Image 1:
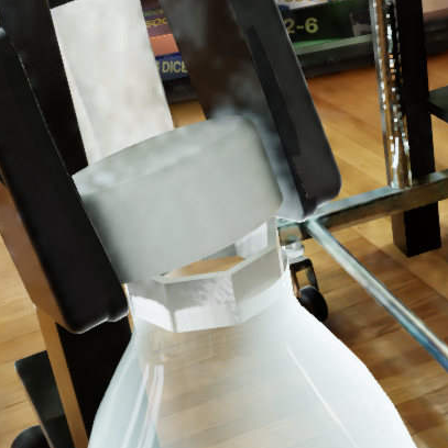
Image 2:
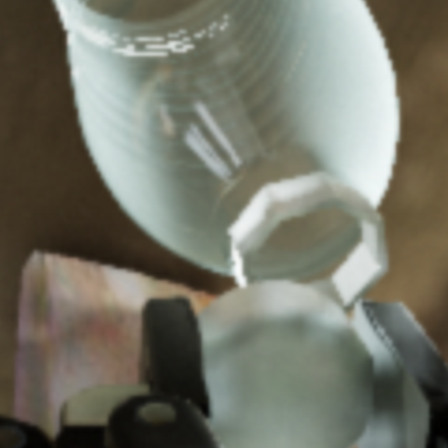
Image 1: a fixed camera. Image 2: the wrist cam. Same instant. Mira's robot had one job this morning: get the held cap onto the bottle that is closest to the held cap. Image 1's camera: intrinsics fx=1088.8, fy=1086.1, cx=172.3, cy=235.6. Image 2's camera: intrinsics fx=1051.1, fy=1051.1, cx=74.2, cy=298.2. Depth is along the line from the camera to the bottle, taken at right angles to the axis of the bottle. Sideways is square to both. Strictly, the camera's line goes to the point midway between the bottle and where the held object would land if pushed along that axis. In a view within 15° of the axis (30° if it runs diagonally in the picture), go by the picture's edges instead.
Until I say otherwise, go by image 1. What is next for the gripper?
Tilt the held cap's rear end 10° right and 11° towards the camera, pivoting on its leading end. Move the held cap 2.7 mm right and 15.3 mm away from the camera. Then guide it straight on.
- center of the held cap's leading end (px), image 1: [179, 237]
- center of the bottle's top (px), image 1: [200, 242]
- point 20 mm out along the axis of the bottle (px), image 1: [174, 118]
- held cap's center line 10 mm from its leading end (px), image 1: [151, 169]
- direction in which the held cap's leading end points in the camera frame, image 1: [0.37, 0.90, 0.24]
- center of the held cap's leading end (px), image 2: [267, 366]
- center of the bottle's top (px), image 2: [314, 264]
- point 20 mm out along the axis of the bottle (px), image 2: [352, 343]
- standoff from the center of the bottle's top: 8.8 mm
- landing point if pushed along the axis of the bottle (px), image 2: [254, 332]
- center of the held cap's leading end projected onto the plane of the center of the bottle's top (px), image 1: [191, 293]

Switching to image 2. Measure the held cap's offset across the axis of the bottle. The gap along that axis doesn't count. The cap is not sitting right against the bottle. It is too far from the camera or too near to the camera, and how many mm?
Too far from the camera, by 8.4 mm.

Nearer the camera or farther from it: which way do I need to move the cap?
Nearer the camera.

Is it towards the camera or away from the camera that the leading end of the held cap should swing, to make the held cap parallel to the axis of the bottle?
towards

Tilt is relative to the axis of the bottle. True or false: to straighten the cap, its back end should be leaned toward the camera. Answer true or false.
false

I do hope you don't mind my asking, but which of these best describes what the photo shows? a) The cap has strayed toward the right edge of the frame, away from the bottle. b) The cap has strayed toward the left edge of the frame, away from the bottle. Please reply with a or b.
b
